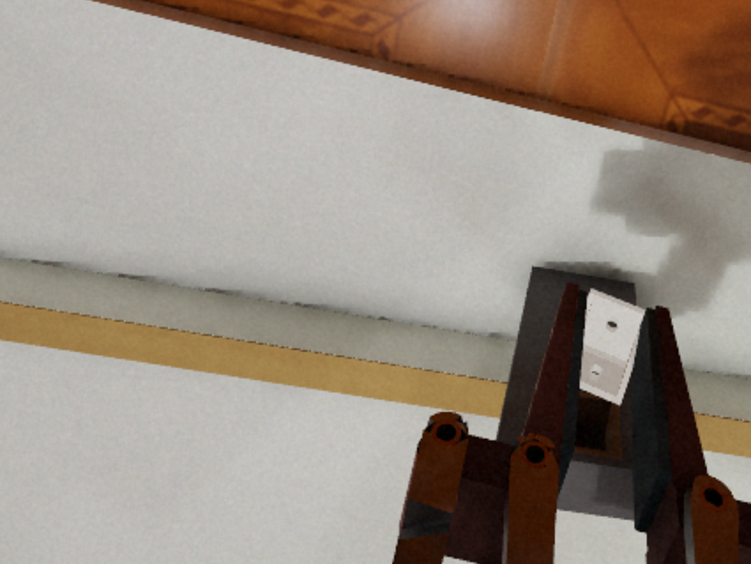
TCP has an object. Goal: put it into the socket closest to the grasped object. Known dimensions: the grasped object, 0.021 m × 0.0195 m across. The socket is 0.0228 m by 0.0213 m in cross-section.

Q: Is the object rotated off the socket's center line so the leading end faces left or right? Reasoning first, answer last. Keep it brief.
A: Leading end at [595, 371]
20 mm back along its center line: [612, 321]
If it were straight, that would be at [607, 319]
The difference has a component of 5.7 px right
At about 3.17 px/mm, that's 5.7 / 3.17 = 1.8 mm
Its rear end leans asin(1.8 / 20) = 5° that way, so its leading end points left
Answer: Left
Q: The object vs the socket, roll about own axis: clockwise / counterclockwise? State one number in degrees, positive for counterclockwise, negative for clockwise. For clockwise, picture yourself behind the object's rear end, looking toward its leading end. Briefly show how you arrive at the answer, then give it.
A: Across its leading end, its midline runs from [566, 359] to [626, 384]
Matched to the socket, that would run from [564, 364] to [626, 378]
So it's rolled about 14° clockwise
Answer: -14
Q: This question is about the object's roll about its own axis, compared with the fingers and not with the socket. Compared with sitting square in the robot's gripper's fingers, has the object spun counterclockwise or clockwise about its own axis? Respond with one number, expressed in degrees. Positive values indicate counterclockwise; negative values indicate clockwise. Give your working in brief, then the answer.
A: Across its leading end, its midline runs from [566, 359] to [626, 384]
Square in the fingers, that would run from [564, 363] to [626, 379]
So it's rolled about 12° clockwise
Answer: -12
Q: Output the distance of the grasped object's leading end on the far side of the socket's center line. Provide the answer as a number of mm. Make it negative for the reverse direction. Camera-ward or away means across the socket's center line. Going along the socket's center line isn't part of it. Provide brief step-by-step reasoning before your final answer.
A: Leading end at [595, 371], socket at [579, 420]
Gap along the axis ≈ 20.9 mm
Pushed straight in, it lands at [584, 422]
Its miss has a component of 0.8 px to the near side
Scale that way ≈ 2.32 px/mm
Offset = 0.8 / 2.32 = 0.3 mm
Answer: -0.3
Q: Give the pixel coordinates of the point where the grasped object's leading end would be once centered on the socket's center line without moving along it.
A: [591, 369]
